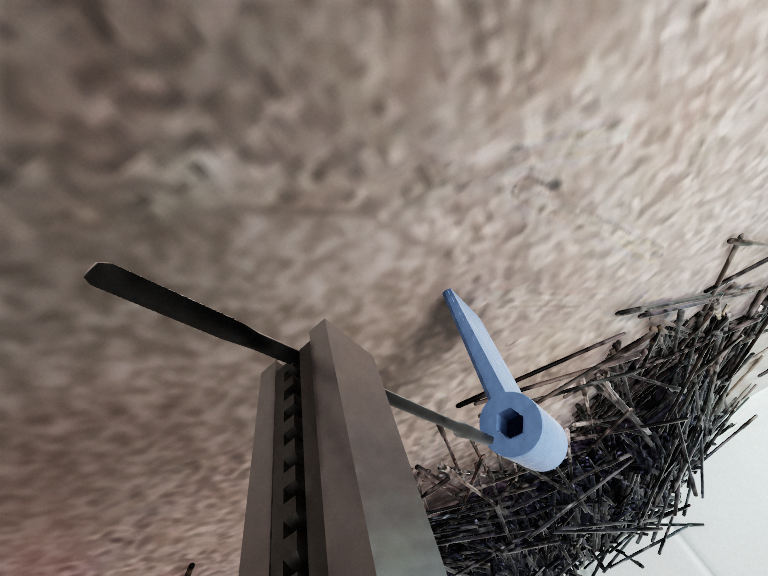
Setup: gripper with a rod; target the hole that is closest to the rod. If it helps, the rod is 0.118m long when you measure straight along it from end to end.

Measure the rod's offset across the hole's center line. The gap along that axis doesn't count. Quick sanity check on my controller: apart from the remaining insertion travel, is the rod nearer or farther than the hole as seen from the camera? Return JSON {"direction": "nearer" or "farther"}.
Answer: {"direction": "farther"}
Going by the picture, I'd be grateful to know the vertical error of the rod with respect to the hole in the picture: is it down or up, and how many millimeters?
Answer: Down, 8 mm
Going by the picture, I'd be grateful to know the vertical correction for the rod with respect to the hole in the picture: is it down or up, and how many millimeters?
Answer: Up, 8 mm
